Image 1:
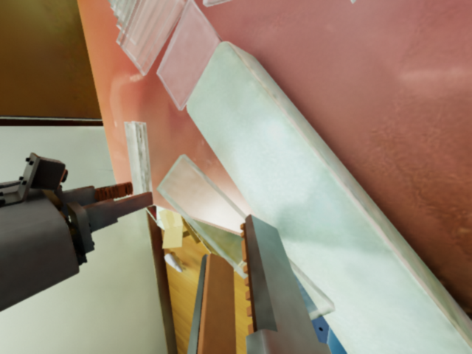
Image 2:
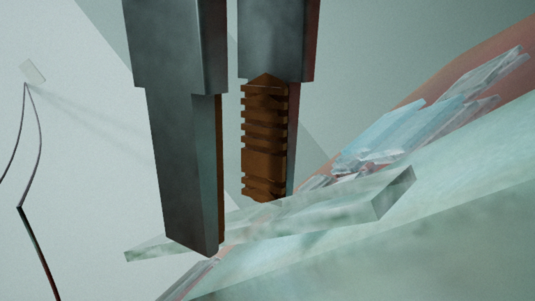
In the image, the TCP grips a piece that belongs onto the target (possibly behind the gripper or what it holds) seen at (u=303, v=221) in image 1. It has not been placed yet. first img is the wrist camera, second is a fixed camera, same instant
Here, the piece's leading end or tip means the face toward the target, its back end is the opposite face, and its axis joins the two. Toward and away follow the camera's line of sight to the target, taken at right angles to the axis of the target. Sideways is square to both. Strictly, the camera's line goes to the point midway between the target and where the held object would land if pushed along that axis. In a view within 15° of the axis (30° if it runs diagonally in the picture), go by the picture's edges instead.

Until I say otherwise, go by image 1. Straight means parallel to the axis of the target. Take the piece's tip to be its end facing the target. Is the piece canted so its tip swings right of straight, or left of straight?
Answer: Left
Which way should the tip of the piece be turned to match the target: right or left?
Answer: Right
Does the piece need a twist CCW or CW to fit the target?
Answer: It needs a 6° twist CW.
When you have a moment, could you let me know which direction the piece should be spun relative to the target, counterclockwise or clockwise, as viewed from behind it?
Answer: Clockwise
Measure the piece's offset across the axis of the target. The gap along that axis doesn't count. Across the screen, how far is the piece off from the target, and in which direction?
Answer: 14.8 mm to the left
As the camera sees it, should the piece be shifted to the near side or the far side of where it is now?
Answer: the near side
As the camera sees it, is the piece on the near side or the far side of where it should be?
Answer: the far side
